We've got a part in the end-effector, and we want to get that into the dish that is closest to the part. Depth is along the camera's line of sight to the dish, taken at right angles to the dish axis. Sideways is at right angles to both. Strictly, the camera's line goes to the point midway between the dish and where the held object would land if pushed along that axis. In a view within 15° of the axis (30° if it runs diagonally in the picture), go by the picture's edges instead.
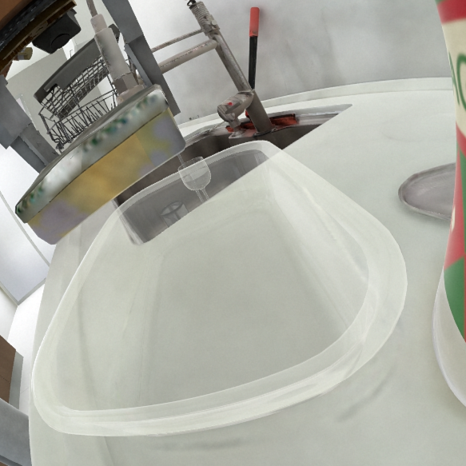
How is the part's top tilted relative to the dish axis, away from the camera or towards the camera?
towards
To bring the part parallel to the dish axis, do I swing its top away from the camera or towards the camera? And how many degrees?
away, 8°
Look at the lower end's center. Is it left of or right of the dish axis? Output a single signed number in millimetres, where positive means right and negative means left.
-7
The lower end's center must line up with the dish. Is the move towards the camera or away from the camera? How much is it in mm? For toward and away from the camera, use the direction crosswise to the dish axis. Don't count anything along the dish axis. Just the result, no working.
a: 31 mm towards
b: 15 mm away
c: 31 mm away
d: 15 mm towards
d
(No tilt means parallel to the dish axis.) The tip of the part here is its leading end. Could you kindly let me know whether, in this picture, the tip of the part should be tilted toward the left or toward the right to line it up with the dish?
The tip should be tilted toward the left.
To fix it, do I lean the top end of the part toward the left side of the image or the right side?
Right side
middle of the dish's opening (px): x=173, y=220
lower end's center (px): x=121, y=158
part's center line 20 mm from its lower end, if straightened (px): x=103, y=122
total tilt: 11°
